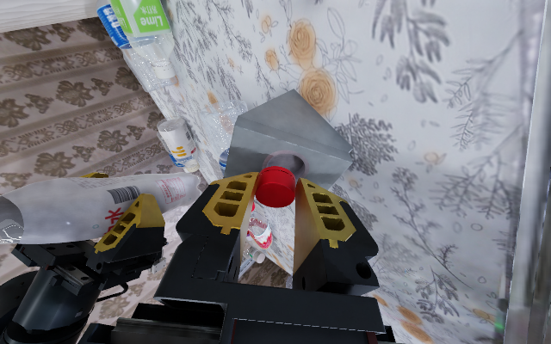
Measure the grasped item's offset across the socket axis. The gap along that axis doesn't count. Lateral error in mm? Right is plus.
-7.2 mm

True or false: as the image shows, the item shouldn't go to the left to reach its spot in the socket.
True

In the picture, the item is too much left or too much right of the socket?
Too much left

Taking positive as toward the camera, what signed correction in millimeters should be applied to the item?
-7.7 mm

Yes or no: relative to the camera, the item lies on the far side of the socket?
No
